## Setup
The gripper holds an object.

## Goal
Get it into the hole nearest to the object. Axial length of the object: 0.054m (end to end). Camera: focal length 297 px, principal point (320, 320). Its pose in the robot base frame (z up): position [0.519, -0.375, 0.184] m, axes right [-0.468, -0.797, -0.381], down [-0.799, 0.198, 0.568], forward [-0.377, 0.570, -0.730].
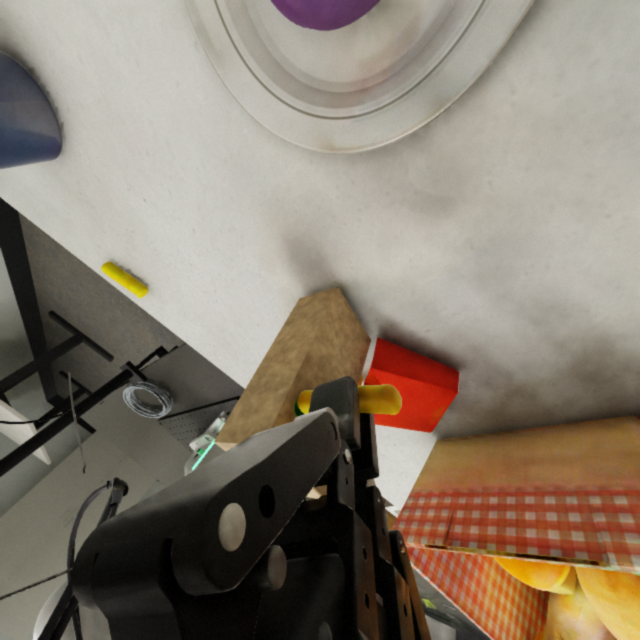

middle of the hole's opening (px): (303, 409)
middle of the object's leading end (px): (303, 403)
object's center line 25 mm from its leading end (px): (341, 401)
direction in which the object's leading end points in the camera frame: [-0.79, 0.19, 0.58]
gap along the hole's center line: 0.9 mm
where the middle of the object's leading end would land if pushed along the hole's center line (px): (301, 403)
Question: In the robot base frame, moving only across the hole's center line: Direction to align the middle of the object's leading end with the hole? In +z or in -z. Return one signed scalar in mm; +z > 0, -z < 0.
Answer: 1.3
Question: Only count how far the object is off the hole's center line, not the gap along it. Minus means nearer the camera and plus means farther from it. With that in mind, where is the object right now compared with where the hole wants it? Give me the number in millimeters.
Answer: -1.6 mm
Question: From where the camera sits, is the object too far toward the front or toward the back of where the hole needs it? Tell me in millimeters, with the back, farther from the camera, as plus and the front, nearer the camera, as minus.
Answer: -1.6 mm
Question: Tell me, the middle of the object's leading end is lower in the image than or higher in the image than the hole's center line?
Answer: higher
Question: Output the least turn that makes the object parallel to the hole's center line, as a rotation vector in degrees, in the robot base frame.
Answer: [1, 0, 0]
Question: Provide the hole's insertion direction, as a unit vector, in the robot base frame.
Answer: [0.00, 1.00, 0.00]
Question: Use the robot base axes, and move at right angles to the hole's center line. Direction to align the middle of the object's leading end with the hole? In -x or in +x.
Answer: -x
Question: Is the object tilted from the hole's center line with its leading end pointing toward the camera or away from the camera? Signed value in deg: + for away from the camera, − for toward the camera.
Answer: 0.7
